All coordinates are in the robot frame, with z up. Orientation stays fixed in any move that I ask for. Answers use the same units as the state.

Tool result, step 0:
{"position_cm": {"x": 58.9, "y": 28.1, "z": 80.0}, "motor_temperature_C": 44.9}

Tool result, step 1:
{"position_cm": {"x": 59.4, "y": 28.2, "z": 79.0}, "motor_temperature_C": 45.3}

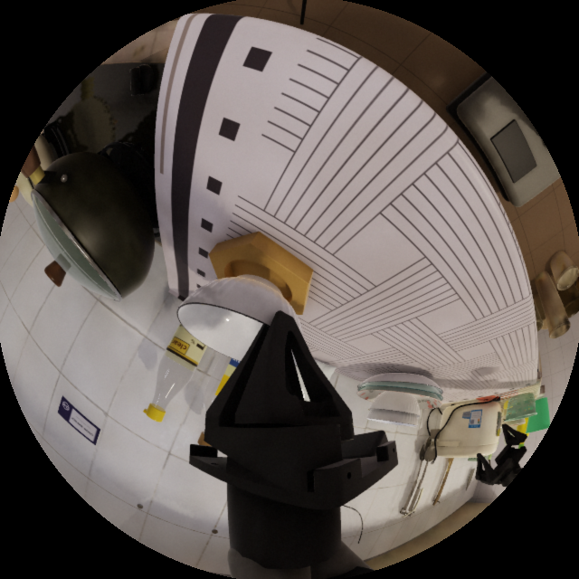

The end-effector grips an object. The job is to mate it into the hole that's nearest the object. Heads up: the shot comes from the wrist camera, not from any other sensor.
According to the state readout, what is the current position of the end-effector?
{"x": 59.4, "y": 28.2, "z": 79.0}
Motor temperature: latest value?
45.3 C
